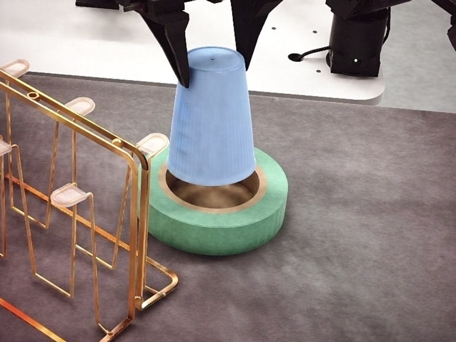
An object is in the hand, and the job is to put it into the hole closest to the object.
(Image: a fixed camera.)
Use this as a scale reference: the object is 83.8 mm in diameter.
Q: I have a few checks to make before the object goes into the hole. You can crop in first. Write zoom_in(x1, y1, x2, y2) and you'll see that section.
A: zoom_in(130, 30, 340, 240)
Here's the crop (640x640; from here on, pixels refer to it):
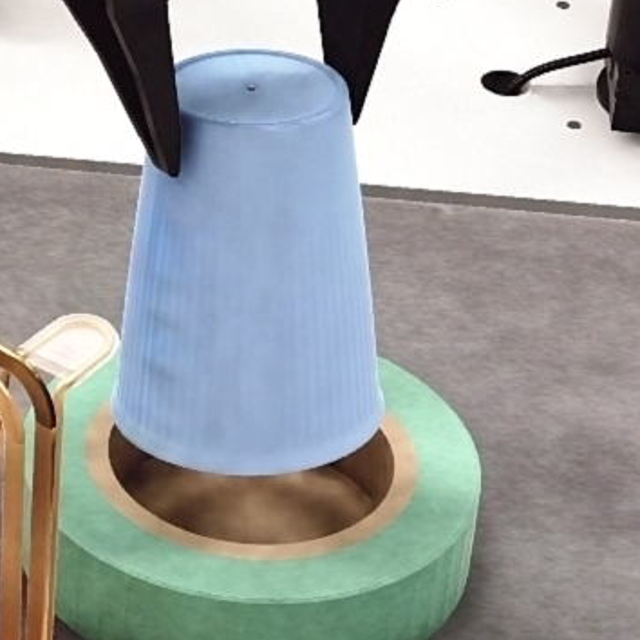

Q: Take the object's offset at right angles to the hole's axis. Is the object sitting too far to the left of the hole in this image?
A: Yes

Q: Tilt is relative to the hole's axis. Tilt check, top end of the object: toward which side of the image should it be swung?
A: Right

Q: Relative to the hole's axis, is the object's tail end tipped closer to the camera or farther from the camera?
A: farther

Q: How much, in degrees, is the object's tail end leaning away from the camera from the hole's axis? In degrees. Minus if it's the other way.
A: 6.3

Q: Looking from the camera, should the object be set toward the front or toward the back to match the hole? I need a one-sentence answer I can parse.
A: It should be set toward the front.

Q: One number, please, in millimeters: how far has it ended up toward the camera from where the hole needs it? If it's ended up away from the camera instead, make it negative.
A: -3.0 mm
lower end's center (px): [247, 406]
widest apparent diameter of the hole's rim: 288 px
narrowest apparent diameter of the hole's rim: 172 px
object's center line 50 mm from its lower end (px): [249, 260]
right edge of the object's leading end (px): [384, 411]
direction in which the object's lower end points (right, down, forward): [-0.02, 0.87, 0.50]
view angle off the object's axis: 60.4°
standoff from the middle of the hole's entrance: 15.9 mm
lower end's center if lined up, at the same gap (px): [255, 413]
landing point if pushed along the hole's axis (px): [243, 448]
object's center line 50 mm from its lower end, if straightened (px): [260, 270]
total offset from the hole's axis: 4.1 mm
